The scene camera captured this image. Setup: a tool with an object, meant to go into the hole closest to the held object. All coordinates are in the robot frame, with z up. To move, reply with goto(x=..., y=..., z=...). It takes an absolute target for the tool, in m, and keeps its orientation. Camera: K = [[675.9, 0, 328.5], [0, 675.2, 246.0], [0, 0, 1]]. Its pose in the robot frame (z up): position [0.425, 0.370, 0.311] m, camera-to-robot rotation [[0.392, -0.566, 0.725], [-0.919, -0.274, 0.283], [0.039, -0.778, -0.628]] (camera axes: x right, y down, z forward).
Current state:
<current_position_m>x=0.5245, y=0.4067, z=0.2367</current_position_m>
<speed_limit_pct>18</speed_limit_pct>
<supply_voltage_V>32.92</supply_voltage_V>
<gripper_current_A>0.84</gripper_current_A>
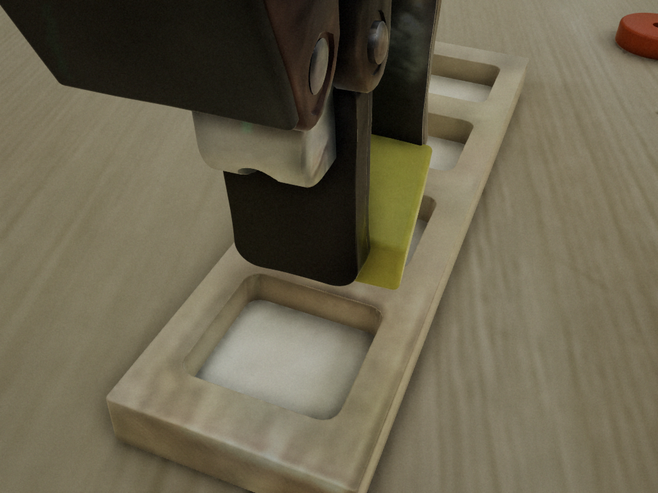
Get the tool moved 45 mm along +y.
goto(x=0.5245, y=0.4517, z=0.2367)

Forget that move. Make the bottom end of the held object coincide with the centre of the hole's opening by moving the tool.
goto(x=0.5195, y=0.4153, z=0.2042)
